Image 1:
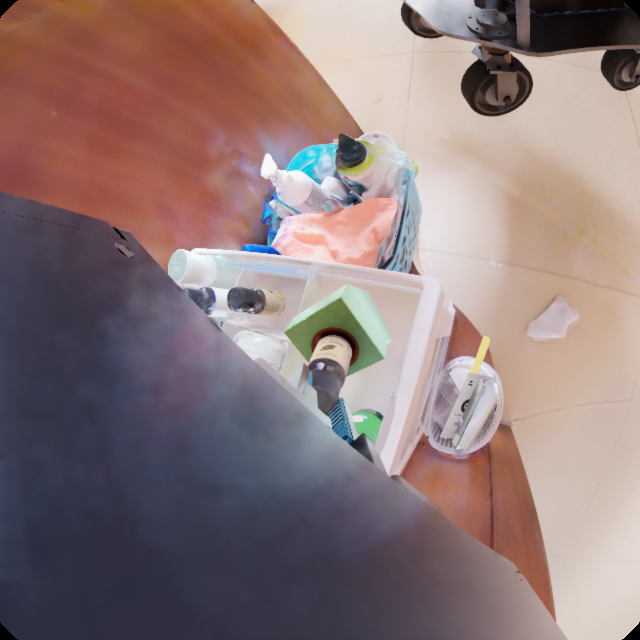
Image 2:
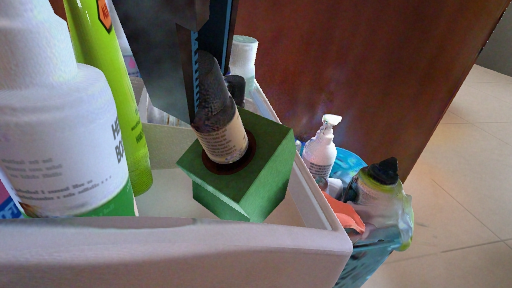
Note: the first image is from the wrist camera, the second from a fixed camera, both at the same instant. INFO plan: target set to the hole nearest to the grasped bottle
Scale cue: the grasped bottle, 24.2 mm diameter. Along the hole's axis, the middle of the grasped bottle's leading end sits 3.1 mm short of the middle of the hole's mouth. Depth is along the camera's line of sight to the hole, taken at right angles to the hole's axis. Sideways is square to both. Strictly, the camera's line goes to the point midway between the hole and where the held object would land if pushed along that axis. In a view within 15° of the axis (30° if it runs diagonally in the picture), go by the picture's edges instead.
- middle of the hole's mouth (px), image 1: [334, 349]
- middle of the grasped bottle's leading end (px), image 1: [334, 350]
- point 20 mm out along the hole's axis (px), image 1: [328, 365]
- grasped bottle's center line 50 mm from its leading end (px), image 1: [318, 394]
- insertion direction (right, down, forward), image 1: [0.24, -0.43, 0.87]
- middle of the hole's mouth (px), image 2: [228, 149]
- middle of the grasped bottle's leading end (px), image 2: [227, 146]
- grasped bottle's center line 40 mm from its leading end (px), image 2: [205, 98]
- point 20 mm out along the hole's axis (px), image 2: [216, 129]
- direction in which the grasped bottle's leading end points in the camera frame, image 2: [0.15, 0.53, 0.84]
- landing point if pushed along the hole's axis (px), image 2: [229, 148]
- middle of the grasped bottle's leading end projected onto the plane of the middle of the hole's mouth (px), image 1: [335, 348]
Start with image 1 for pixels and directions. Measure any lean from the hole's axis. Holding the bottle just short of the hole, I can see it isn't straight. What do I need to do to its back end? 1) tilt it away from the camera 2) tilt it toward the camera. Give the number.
1
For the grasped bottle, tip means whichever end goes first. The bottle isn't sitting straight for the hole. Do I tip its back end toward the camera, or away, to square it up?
Away
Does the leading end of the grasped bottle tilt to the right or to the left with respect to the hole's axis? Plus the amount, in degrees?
left, 1°
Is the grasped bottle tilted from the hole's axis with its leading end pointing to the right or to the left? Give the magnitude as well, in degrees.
left, 1°
